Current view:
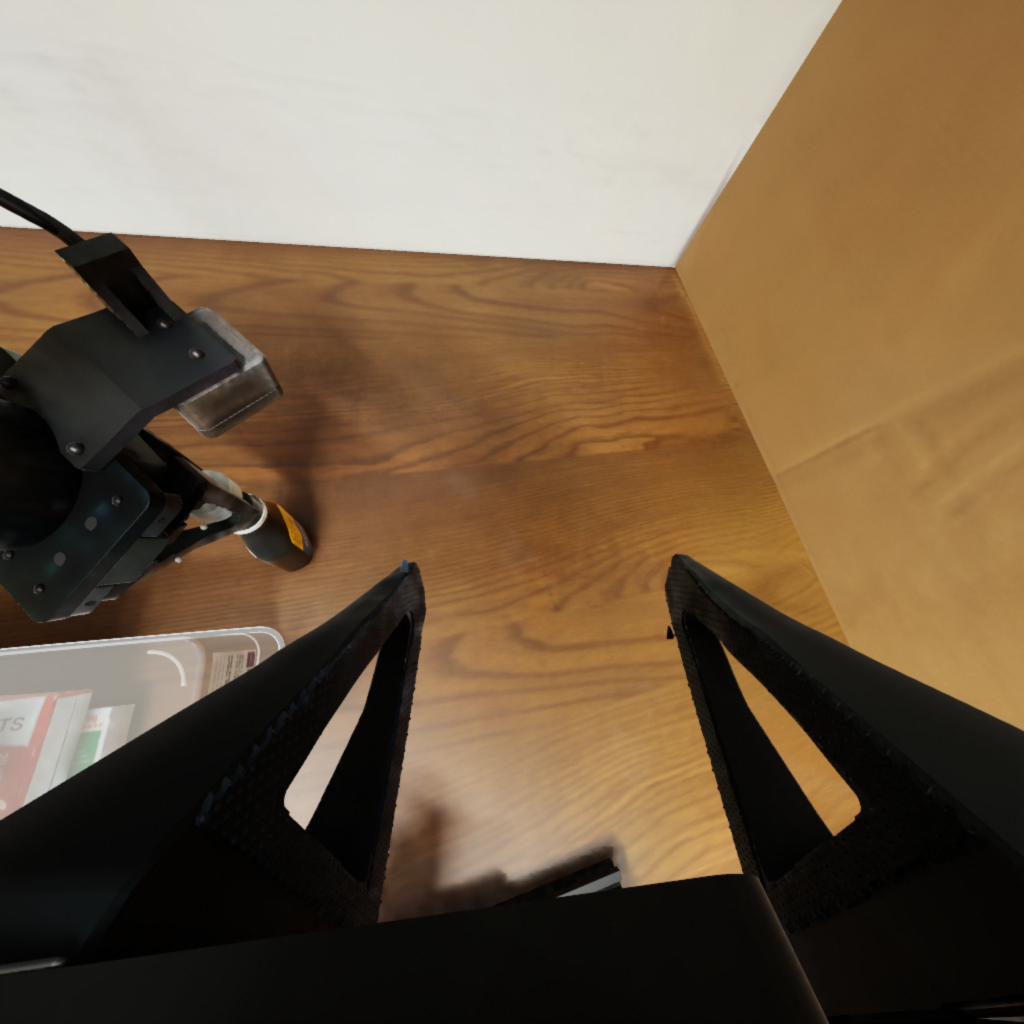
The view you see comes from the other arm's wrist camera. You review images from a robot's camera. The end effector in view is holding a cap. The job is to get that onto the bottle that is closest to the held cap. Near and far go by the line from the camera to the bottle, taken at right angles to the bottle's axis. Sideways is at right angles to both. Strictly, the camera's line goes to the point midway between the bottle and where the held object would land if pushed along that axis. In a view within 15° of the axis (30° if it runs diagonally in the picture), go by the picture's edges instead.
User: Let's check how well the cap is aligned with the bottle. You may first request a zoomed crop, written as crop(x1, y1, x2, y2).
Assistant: crop(180, 440, 290, 550)
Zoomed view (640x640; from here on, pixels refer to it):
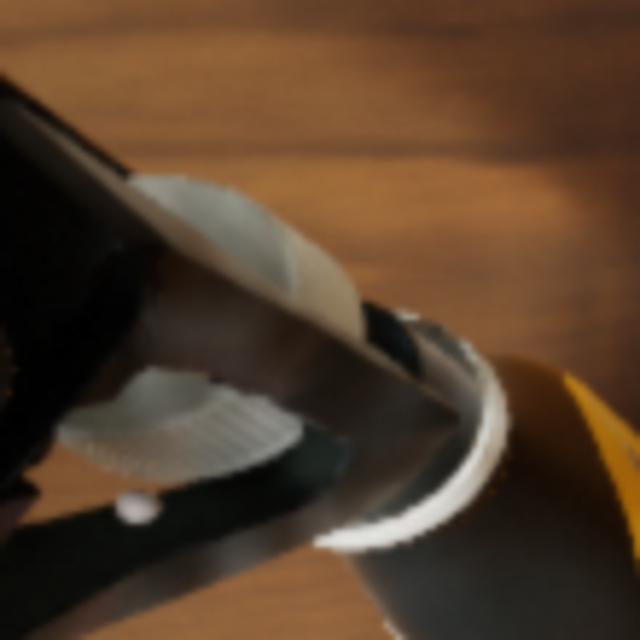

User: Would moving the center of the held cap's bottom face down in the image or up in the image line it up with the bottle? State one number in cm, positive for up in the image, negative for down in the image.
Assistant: 0.23
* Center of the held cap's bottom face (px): (206, 350)
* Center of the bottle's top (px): (301, 386)
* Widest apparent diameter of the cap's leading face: 330 px
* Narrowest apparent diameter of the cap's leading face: 247 px
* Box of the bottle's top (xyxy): [177, 289, 422, 486]
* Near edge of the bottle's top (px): (389, 444)
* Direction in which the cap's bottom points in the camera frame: [-0.19, 0.34, 0.92]
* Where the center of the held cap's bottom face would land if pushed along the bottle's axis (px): (289, 404)
